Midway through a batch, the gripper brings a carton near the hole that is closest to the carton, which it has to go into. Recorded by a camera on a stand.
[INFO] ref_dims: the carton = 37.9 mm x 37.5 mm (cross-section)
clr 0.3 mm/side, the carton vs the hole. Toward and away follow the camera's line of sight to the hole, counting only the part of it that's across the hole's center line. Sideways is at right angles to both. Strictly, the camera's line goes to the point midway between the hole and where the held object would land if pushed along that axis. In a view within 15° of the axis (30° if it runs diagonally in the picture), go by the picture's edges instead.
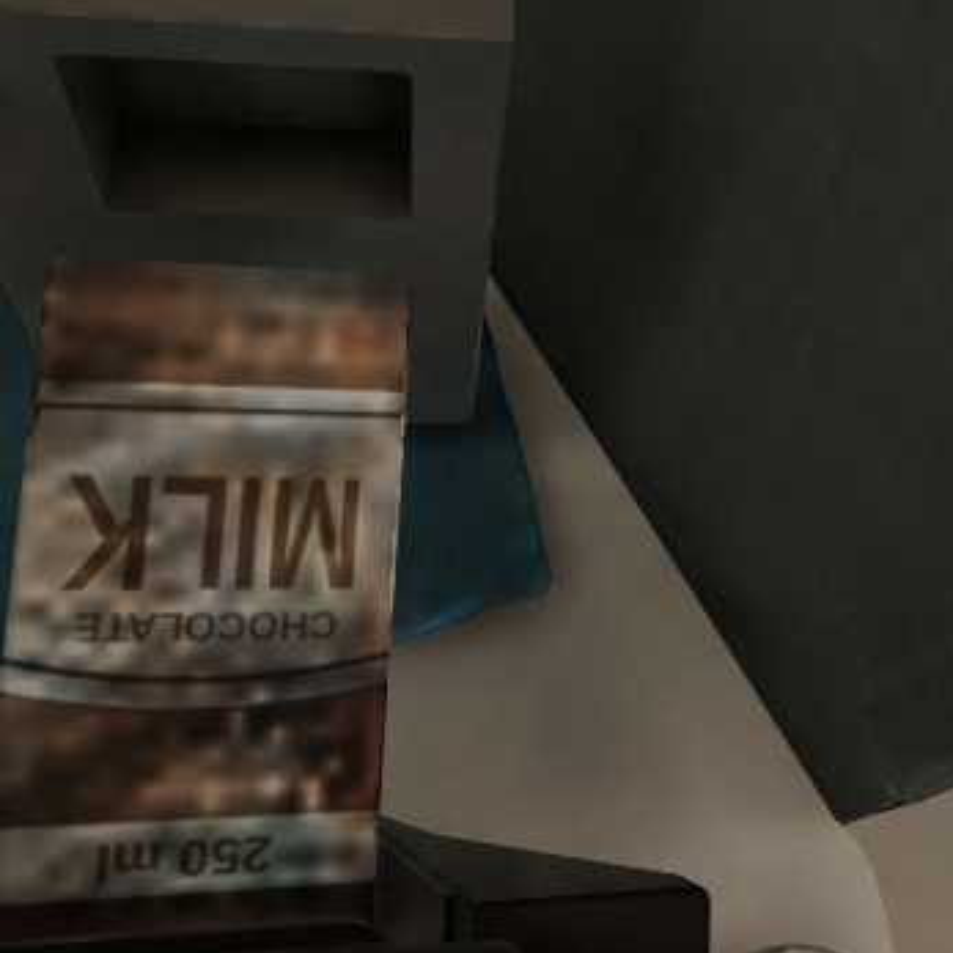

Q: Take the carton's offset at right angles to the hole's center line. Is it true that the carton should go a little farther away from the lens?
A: No

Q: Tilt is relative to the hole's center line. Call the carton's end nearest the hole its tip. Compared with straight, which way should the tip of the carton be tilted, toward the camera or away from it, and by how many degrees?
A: Away from the camera, 16°

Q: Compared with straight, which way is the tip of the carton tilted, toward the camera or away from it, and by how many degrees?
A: Toward the camera, 16°

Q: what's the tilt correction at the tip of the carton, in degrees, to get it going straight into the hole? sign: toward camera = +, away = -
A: -16°
